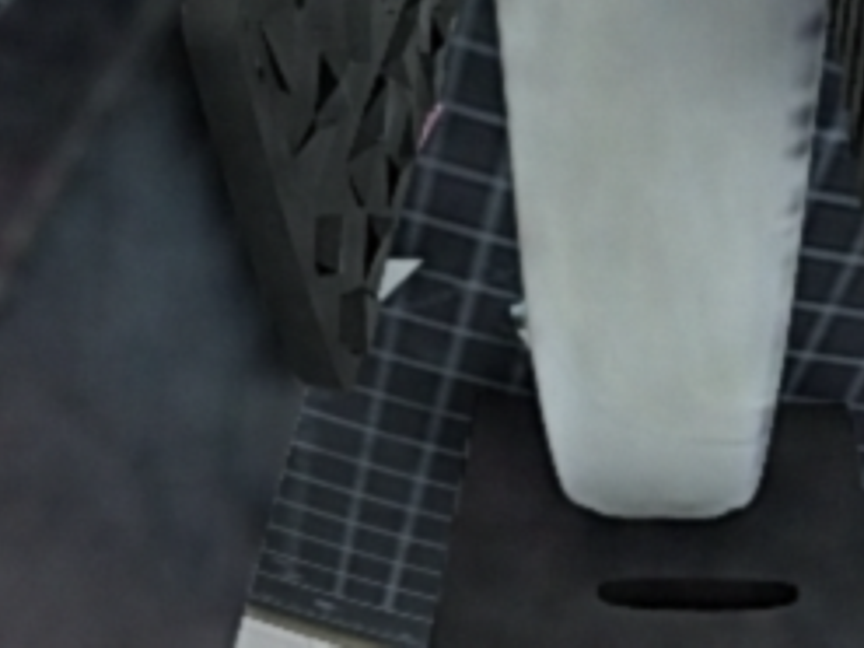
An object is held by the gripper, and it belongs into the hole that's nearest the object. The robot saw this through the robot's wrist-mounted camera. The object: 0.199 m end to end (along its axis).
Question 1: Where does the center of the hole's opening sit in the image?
(698, 595)

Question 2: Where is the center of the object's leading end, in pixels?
(659, 513)

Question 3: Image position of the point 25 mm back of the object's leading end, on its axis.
(660, 435)

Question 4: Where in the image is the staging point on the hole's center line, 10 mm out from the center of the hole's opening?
(701, 555)

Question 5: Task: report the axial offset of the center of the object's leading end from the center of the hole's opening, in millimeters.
8 mm

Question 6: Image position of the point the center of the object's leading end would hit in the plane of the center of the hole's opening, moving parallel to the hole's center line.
(658, 546)

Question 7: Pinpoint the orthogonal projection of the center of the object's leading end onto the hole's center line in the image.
(701, 562)

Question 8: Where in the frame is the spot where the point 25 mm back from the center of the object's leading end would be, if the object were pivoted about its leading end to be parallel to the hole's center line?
(664, 392)

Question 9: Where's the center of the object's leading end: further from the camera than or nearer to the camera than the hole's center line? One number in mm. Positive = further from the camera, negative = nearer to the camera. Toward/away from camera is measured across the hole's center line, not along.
+8

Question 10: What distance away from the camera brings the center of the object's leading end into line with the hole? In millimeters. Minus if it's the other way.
-8

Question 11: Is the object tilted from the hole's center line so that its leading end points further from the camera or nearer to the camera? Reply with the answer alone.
Further

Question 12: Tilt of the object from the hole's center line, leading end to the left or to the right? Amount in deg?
0 deg
